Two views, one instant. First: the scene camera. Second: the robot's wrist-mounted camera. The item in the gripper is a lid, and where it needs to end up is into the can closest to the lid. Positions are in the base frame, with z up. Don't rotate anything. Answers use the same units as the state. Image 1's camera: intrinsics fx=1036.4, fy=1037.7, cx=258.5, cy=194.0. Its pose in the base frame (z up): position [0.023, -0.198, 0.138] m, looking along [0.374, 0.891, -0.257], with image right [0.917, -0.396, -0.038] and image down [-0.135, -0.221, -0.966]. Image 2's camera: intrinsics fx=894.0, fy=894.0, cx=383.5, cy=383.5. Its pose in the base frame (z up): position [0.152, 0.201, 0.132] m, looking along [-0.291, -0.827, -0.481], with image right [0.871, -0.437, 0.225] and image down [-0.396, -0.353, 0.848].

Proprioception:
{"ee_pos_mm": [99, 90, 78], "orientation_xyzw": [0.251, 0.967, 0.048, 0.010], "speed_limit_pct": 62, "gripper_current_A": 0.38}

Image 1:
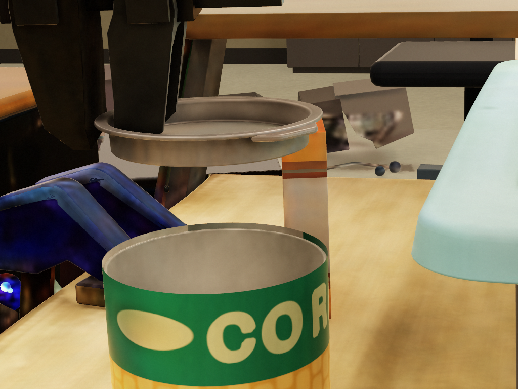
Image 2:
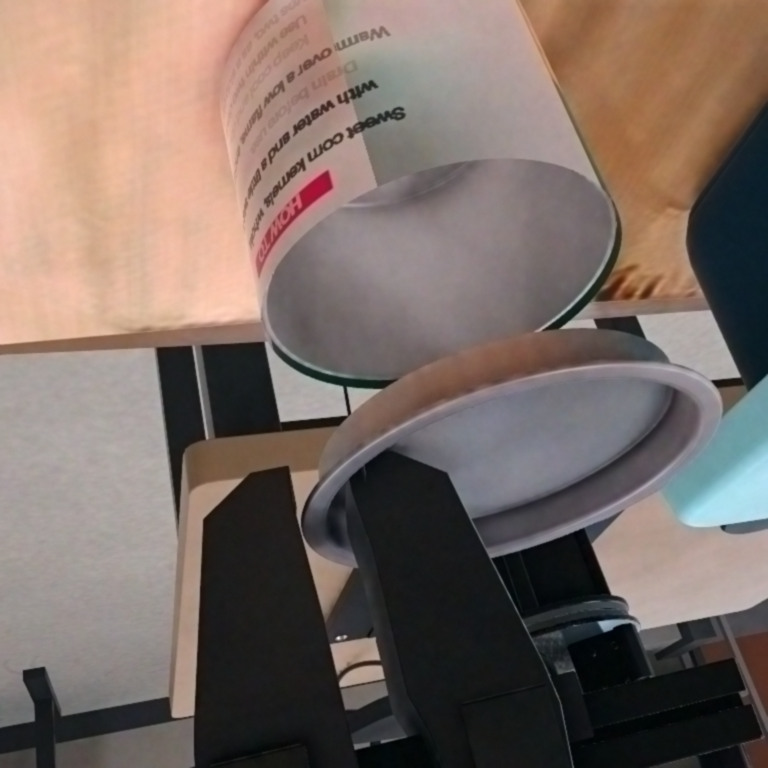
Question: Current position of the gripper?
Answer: [99, 90, 78]
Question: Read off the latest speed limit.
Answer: 62%
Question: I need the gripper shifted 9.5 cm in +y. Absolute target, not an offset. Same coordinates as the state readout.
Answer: [99, 185, 78]
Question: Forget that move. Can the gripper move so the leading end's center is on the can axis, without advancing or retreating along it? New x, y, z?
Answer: [97, 85, 78]
